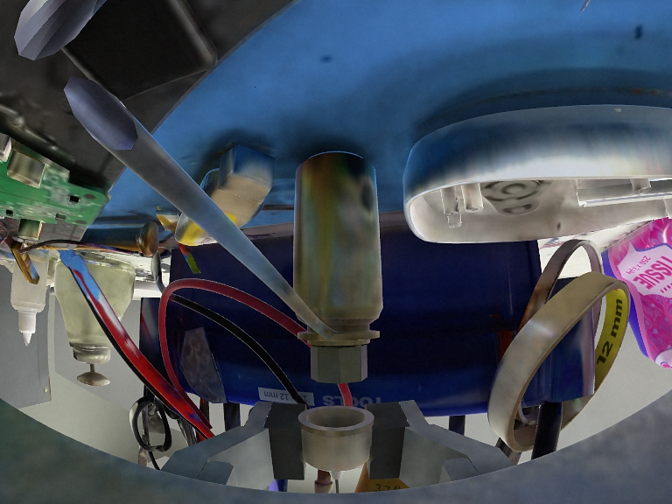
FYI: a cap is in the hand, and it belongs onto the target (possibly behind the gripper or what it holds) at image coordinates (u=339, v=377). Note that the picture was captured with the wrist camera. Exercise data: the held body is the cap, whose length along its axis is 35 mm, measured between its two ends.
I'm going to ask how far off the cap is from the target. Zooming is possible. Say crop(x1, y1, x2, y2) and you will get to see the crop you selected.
crop(230, 324, 410, 504)
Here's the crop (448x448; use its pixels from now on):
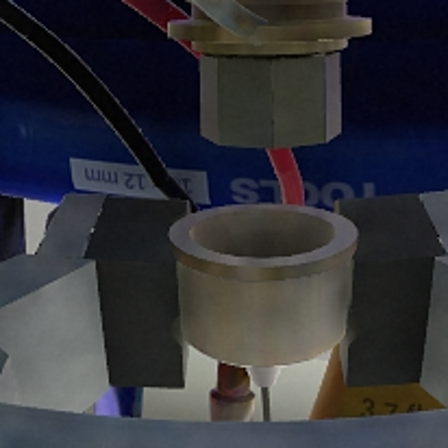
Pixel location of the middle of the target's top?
[271, 134]
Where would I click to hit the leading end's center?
[263, 231]
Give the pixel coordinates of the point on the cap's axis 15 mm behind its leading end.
[263, 351]
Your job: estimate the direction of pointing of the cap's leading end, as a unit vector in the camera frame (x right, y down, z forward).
[0.00, -0.98, 0.19]
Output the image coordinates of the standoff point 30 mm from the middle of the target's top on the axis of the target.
[275, 393]
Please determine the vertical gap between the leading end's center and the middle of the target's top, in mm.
11.3
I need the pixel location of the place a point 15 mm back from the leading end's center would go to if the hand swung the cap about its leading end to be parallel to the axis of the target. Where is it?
[265, 353]
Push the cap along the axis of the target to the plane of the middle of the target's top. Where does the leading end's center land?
[261, 129]
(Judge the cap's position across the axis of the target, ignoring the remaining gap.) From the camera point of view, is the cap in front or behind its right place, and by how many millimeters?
Behind, 3.0 mm
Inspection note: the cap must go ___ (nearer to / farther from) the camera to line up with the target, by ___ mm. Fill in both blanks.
Nearer to, 3.0 mm
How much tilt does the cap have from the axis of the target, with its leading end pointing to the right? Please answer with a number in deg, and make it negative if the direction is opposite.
0.7
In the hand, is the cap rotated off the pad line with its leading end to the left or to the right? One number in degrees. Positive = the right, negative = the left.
-0.1
